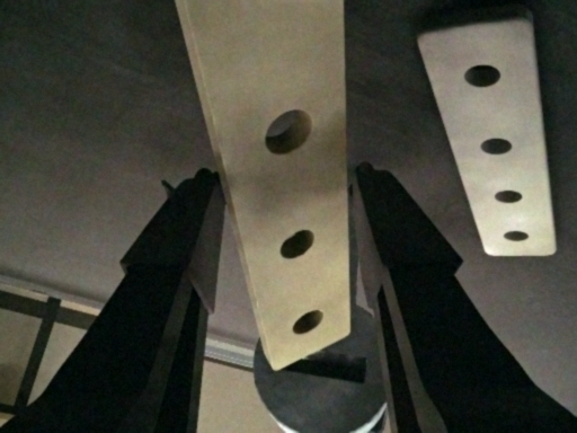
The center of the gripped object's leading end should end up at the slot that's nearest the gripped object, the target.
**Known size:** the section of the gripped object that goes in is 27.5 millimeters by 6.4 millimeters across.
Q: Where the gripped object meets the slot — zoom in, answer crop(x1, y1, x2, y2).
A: crop(190, 100, 510, 420)
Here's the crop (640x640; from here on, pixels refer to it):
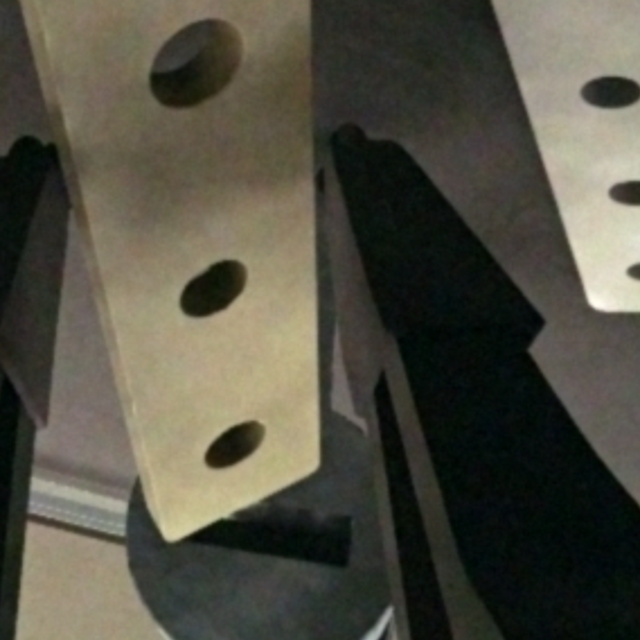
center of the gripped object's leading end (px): (236, 491)
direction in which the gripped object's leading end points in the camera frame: [0.08, 0.65, 0.76]
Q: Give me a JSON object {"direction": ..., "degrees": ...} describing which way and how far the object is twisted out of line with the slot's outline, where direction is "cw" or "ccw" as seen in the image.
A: {"direction": "ccw", "degrees": 39}
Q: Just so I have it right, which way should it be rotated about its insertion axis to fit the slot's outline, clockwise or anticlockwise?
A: Clockwise
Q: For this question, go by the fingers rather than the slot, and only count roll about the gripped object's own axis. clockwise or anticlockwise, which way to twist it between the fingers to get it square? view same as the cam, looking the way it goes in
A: clockwise
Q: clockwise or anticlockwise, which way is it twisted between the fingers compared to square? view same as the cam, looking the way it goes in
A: anticlockwise
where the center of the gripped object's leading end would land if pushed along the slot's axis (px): (245, 532)
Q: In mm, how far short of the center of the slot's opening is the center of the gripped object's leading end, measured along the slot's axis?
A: Can't tell exactly when looking along the axis: about 20 to 44 mm. A side view would settle it.
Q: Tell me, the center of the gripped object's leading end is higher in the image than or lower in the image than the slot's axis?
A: lower
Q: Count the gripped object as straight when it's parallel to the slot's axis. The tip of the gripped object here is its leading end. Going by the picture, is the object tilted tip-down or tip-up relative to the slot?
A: tip-down
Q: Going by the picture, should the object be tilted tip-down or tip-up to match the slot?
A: tip-up
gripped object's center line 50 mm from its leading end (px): (213, 296)
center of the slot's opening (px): (265, 528)
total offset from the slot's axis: 3.7 mm
